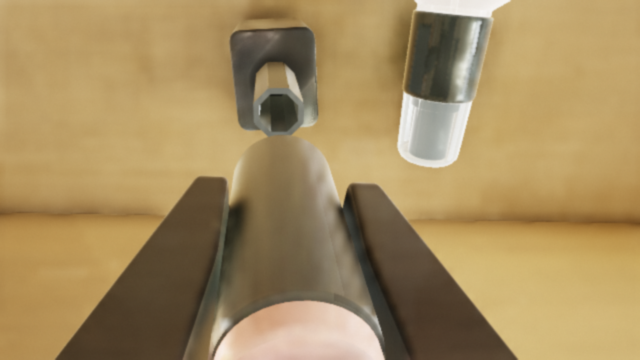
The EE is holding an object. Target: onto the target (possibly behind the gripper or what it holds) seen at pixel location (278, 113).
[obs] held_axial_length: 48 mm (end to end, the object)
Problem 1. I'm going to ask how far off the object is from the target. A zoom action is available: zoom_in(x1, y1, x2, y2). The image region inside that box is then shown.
zoom_in(160, 0, 480, 320)
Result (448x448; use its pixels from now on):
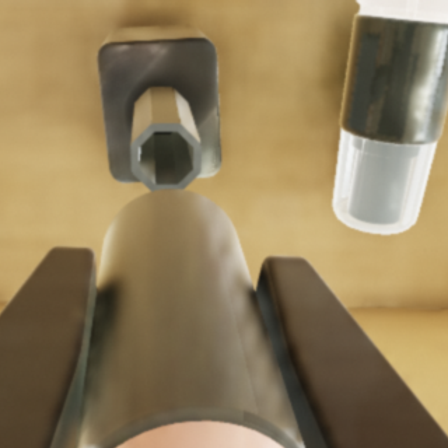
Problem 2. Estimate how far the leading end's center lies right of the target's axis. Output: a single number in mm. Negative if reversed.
-0.5
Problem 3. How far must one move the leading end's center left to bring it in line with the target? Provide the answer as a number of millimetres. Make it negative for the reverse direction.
-0.5
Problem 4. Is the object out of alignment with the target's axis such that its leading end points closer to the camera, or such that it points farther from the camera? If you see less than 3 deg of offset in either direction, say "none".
none
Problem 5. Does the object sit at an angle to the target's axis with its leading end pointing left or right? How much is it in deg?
0 deg
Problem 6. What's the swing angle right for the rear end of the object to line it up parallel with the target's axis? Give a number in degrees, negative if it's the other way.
0
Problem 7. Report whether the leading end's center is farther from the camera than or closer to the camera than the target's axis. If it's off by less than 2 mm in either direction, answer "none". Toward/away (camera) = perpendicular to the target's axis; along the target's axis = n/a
farther
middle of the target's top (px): (166, 158)
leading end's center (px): (171, 253)
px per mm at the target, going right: 5.8
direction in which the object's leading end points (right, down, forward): [-0.11, -0.39, 0.91]
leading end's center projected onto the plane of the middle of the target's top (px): (164, 176)
